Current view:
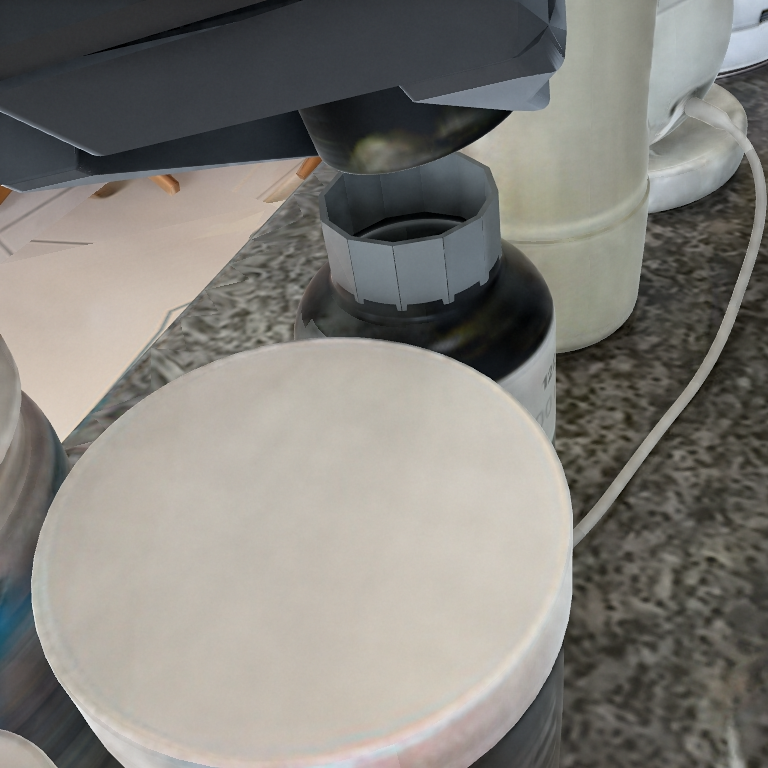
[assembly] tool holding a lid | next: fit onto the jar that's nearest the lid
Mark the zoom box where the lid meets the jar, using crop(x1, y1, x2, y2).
crop(240, 0, 640, 400)
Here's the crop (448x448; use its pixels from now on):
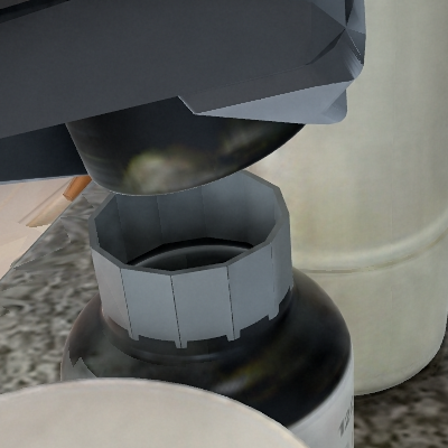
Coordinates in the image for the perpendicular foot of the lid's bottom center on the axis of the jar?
(174, 124)
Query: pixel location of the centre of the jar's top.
(186, 216)
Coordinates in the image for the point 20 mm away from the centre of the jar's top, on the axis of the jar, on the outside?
(174, 124)
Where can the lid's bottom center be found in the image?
(203, 126)
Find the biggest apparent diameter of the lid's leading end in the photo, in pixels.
253 px
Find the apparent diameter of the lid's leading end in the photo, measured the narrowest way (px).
107 px
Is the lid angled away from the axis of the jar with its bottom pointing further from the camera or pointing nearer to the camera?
nearer
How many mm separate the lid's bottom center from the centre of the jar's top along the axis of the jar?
20.0 mm
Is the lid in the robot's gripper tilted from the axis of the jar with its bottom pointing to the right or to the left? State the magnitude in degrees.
right, 13 deg
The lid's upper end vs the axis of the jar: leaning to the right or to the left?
left
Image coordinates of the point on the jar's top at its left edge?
(85, 229)
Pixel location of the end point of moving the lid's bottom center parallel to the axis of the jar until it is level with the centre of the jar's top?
(213, 219)
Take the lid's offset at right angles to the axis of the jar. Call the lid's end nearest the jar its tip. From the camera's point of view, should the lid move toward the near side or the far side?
Toward the far side.
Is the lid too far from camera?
No
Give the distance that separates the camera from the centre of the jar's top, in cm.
21.2 cm
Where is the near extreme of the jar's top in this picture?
(191, 274)
